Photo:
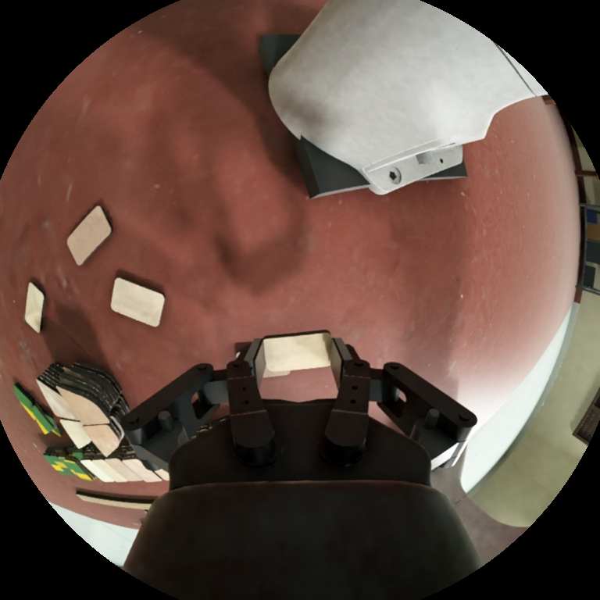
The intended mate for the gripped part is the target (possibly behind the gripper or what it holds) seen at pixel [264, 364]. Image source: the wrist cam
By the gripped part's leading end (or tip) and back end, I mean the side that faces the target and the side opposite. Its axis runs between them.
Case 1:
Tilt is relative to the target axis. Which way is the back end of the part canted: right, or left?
It's canted left.
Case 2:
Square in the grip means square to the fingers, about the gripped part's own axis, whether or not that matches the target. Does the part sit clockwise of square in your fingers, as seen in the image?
No
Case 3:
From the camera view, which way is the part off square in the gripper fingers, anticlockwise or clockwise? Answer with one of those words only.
anticlockwise
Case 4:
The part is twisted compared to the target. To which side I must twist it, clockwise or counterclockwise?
Clockwise
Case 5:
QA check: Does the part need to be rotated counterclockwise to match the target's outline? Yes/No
No
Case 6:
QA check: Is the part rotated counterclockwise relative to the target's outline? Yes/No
Yes
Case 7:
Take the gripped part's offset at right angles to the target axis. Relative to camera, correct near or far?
Far
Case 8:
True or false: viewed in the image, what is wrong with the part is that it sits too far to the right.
True
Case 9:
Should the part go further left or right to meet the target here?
left
